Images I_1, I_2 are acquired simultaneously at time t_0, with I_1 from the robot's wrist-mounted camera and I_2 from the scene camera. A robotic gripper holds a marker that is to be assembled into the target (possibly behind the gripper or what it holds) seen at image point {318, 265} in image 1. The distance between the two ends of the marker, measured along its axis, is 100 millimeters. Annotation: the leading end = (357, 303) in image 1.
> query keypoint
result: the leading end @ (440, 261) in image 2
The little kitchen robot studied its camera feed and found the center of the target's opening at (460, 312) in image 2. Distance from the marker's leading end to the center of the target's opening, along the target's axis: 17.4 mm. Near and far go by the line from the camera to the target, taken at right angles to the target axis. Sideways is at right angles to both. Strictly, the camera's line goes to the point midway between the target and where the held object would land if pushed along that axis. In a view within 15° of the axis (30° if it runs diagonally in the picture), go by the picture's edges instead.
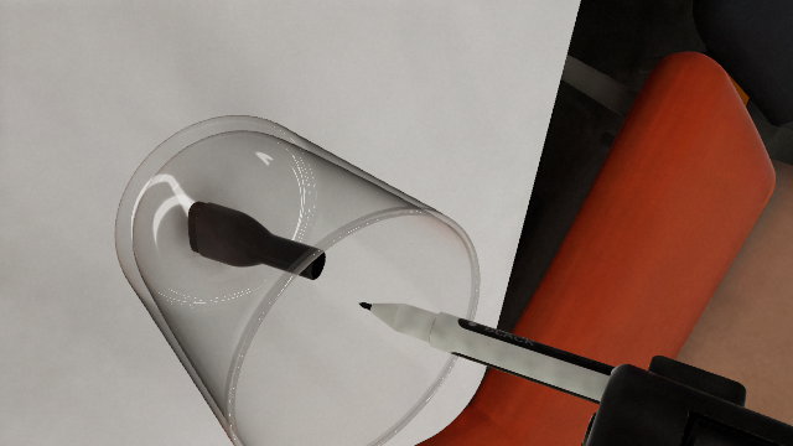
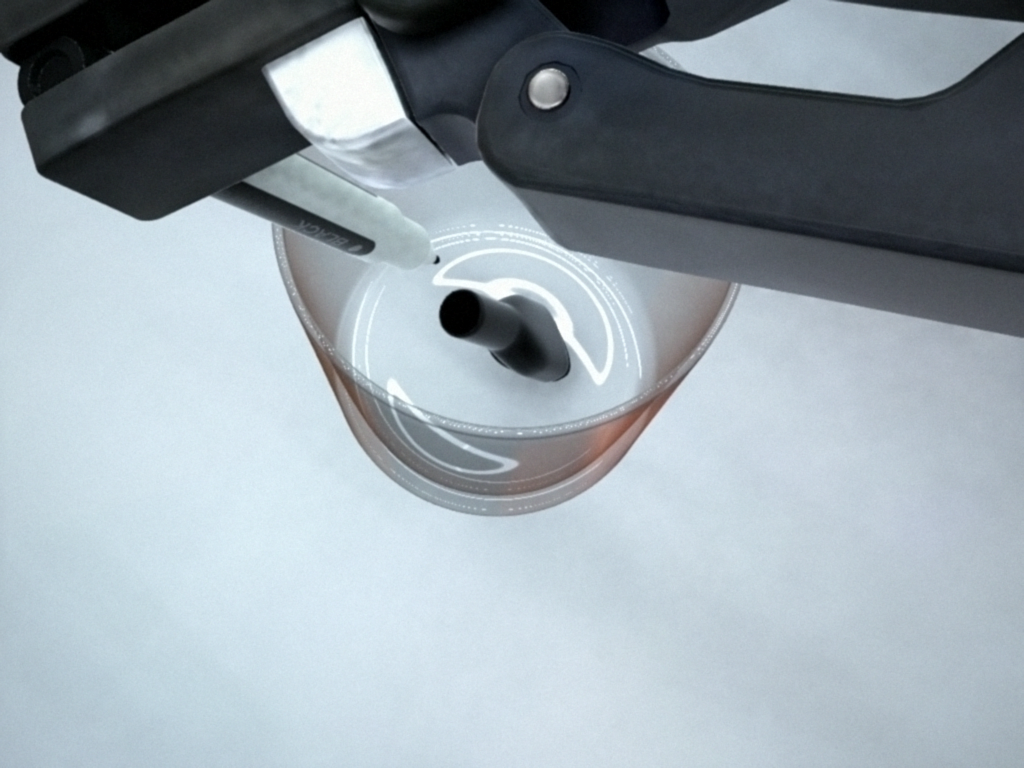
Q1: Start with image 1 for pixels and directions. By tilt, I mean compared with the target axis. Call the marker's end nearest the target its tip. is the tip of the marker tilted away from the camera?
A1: yes
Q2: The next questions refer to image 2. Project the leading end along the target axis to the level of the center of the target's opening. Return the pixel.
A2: (480, 279)
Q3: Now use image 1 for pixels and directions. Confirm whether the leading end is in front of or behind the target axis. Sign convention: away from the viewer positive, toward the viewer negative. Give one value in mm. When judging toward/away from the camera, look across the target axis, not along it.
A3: -2.7
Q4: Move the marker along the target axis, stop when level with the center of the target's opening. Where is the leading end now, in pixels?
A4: (307, 286)
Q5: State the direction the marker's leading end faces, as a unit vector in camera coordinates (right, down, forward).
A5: [-0.90, -0.24, 0.35]
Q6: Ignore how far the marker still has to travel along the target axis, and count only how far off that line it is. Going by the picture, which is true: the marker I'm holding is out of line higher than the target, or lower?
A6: lower
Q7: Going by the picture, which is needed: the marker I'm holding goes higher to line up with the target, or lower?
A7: higher
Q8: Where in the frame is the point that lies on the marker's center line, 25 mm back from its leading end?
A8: (433, 328)
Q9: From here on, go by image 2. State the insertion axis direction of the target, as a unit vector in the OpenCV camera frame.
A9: [0.41, 0.10, 0.91]
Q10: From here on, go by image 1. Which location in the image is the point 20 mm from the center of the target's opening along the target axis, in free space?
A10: (375, 282)
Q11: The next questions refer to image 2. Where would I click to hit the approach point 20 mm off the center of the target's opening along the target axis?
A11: (412, 295)
